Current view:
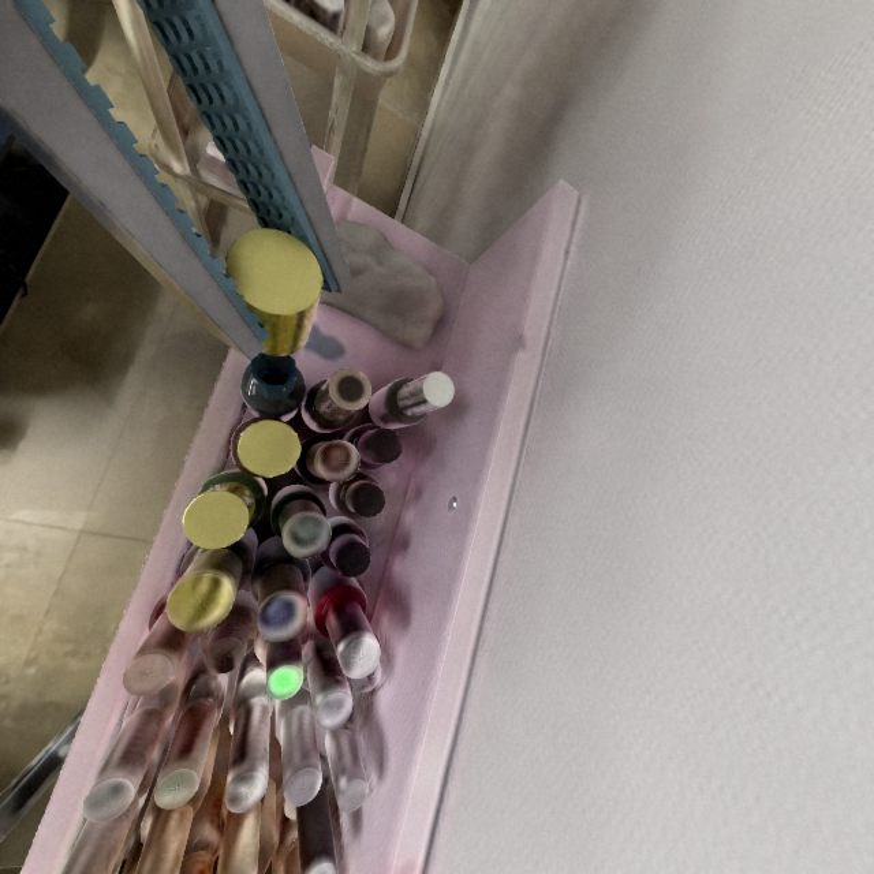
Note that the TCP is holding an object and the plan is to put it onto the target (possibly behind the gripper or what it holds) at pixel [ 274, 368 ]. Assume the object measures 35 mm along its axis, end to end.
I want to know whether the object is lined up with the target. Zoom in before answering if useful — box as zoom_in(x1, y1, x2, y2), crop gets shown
zoom_in(180, 230, 380, 430)
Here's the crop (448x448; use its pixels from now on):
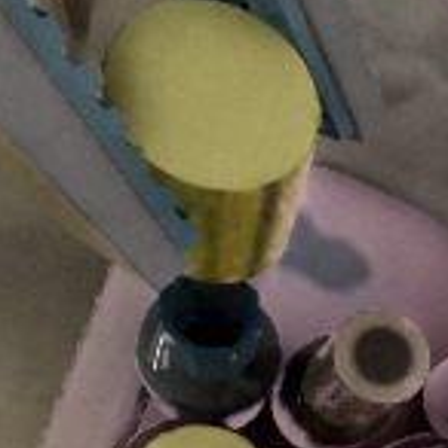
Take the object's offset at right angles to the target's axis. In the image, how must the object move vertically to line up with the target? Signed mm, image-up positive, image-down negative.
-9.4 mm
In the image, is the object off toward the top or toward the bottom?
Top
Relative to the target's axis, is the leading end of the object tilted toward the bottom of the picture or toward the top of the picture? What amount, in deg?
down, 1 deg
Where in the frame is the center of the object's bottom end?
(214, 211)
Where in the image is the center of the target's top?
(211, 310)
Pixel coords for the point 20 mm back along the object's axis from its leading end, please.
(215, 153)
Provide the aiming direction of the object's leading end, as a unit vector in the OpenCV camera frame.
[-0.42, 0.06, 0.91]
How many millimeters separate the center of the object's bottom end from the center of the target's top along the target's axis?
Unclear from nearly end-on: roughly 16 to 32 mm. A look from the side would settle it.
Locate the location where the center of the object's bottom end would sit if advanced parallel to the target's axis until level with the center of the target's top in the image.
(213, 255)
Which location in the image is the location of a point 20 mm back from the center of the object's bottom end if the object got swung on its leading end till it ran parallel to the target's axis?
(215, 156)
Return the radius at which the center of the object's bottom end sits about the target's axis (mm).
9.4 mm
